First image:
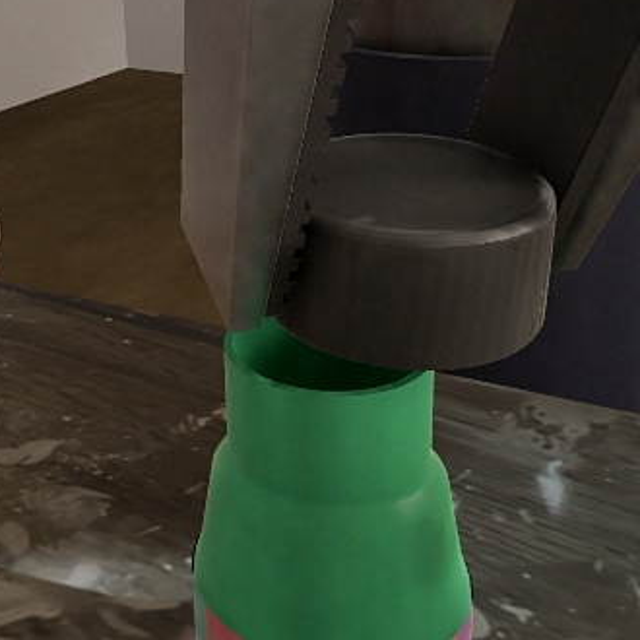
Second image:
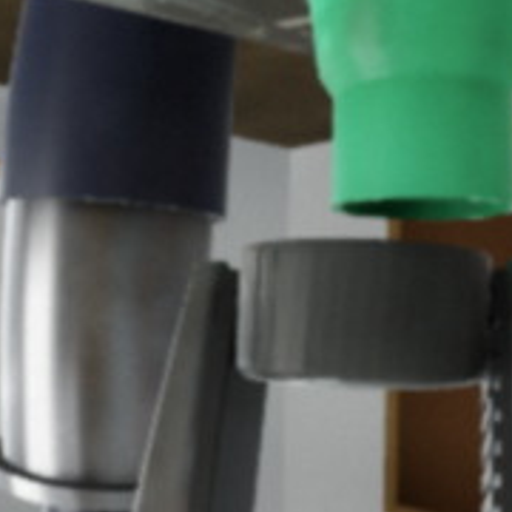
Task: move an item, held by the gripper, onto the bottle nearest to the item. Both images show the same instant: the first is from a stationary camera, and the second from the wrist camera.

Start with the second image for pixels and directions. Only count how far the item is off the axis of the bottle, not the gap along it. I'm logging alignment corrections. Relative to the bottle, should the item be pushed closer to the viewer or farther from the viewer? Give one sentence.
It should be pushed farther from the viewer.

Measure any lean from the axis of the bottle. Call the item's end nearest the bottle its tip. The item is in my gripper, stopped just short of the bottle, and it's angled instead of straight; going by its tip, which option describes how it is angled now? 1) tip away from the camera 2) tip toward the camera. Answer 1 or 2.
1

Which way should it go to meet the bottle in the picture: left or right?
Right
